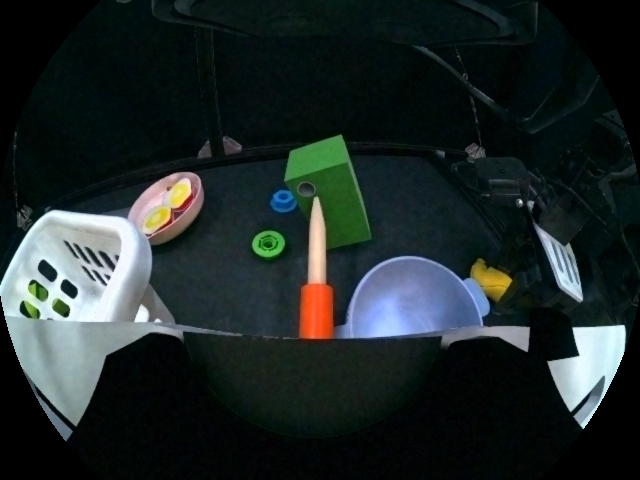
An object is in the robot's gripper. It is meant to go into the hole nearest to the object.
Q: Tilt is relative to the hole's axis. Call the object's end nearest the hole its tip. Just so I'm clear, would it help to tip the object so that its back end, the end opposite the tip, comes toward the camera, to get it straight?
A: Yes
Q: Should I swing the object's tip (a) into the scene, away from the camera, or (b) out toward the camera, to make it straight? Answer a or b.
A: a
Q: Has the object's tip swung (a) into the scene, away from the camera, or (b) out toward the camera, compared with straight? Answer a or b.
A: b
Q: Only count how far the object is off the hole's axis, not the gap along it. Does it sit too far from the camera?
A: Yes.
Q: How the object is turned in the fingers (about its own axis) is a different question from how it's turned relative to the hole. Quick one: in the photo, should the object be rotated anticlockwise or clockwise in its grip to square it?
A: It should be rotated clockwise in its grip.
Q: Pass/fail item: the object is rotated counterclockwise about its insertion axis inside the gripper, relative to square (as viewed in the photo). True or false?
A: True
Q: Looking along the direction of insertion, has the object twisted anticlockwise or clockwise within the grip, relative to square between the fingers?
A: anticlockwise
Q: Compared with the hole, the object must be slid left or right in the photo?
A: Left
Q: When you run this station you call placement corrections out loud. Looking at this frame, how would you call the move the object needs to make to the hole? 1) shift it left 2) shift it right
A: 1
